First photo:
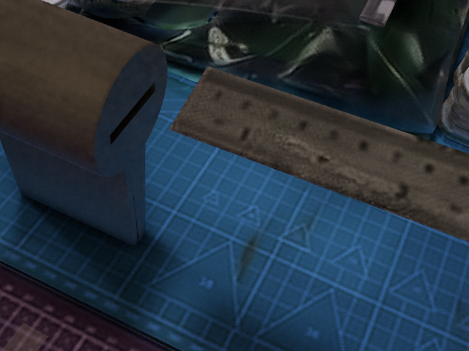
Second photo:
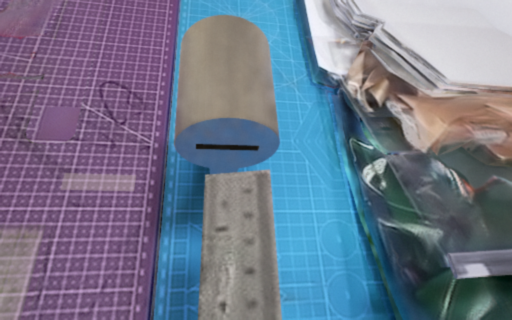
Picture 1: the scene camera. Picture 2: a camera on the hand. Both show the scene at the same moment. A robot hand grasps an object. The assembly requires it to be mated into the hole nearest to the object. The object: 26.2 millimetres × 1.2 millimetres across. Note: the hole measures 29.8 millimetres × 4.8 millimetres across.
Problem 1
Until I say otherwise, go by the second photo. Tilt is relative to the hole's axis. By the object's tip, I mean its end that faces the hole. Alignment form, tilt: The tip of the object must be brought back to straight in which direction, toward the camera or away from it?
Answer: The tip must be brought back 5° toward the camera.

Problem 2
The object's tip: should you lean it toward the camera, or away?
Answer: toward

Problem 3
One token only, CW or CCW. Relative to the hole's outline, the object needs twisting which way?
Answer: CW

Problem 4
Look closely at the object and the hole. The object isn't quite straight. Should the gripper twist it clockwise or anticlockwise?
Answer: clockwise

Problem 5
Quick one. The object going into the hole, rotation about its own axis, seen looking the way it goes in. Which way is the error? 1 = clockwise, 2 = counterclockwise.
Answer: 2

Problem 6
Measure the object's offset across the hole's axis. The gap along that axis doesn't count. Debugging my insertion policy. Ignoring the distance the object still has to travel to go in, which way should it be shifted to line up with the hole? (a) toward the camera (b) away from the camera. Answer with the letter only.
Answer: b

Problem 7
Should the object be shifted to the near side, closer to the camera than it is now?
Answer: No

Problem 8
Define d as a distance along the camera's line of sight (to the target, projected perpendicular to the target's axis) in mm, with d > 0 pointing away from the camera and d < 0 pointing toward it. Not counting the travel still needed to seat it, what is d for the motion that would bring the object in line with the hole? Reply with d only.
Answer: 14.8

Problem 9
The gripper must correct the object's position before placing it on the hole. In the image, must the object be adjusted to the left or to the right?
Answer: To the left

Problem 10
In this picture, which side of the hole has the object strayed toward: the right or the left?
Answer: It has strayed toward the right.

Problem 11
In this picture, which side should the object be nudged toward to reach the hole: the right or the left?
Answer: It should be nudged toward the left.
